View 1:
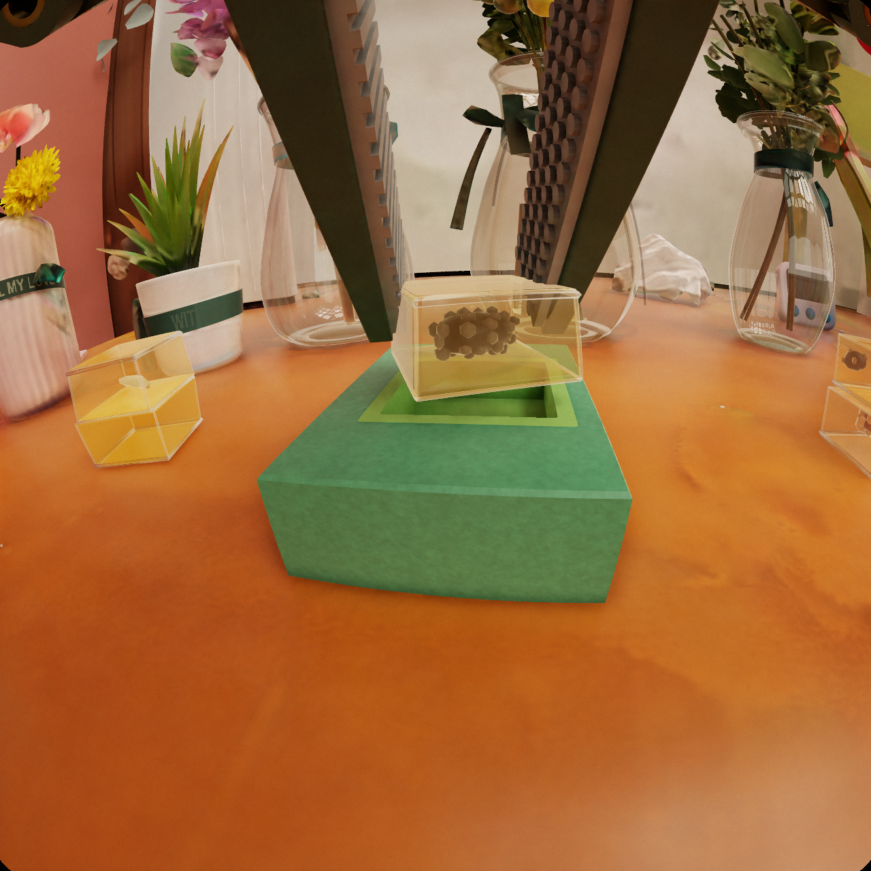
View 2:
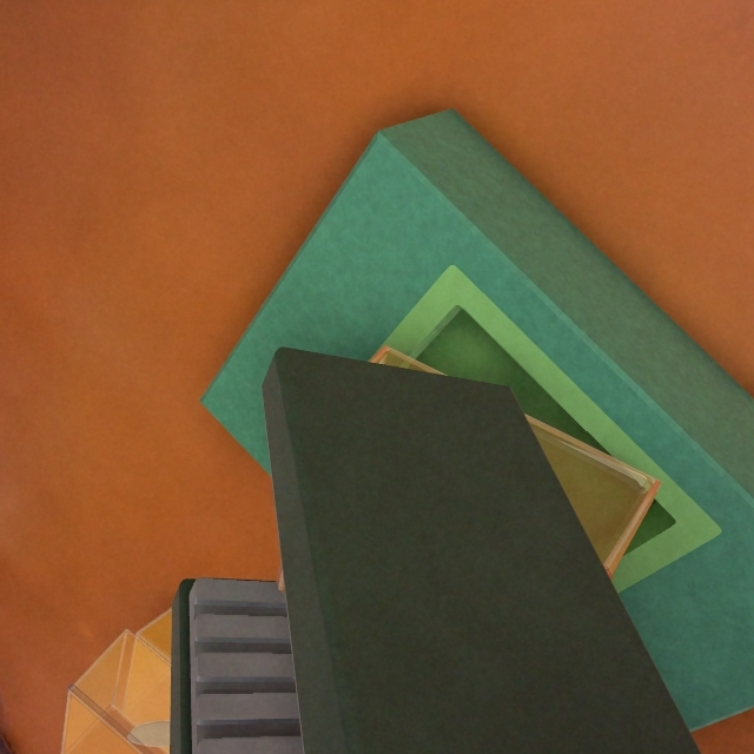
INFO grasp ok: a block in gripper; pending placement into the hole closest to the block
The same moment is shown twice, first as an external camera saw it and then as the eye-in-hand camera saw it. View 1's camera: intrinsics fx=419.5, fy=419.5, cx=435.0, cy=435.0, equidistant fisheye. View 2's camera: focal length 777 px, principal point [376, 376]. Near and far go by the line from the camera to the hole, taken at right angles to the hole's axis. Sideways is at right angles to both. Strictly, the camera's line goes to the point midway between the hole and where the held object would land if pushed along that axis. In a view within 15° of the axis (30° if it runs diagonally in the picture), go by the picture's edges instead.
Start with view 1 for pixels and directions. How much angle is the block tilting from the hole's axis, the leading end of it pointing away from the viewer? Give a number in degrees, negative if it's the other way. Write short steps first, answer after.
Leading end at [475, 364]
10 mm back along its center line: [474, 313]
If it were straight, that would be at [474, 313]
The difference has a component of 0.0 px toward the viewer
At about 0.89 px/mm, that's 0.0 / 0.89 = 0.0 mm
Its rear end leans asin(0.0 / 10) = 0° that way
Answer: 0
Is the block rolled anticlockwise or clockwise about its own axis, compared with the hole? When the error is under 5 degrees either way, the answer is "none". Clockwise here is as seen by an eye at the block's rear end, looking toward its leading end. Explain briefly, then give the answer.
Across its leading end, its midline runs from [400, 373] to [544, 357]
Matched to the hole, that would run from [402, 364] to [552, 365]
So it's rolled about 23° anticlockwise
Answer: anticlockwise
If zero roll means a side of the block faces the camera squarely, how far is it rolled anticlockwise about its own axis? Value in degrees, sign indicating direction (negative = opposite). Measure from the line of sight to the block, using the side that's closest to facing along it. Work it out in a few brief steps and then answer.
Across its leading end, its midline runs from [400, 373] to [544, 357]
Square to the camera, that would run from [400, 366] to [551, 363]
So it's rolled about 17° anticlockwise
Answer: 17
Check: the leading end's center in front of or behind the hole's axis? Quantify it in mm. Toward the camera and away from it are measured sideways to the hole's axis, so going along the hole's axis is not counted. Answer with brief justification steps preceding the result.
View 1: leading end at [475, 364], hole at [475, 383]
View 2: leading end at [475, 509], hole at [480, 482]
Let g be the gap along the axis, d the offset away from view 1's camera, and s the offset to the right in view 1
s ≈ 0.2 mm
In view 1 it looks 3.7 mm out along the axis: 0.94 g + 0.33 d = 3.7
In view 2 it looks 1.5 mm across the axis (right is positive): -1.0 d + 0.06 s = 1.5
Solving: g = 4.5 mm, d = -1.5 mm
Answer: in front, 1.5 mm
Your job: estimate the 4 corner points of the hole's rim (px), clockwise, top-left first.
[419, 361], [545, 362], [558, 418], [379, 414]
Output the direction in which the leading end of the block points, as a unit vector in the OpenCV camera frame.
[0.06, 0.90, 0.44]
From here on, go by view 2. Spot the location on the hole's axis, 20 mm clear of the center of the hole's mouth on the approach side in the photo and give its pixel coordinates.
[399, 584]
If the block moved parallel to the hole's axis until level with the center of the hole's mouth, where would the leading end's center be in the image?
[490, 489]
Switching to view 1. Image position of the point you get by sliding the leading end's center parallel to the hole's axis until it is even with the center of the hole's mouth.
[476, 386]
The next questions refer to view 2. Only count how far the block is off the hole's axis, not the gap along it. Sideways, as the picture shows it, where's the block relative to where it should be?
Too far right
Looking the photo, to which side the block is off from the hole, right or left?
Right
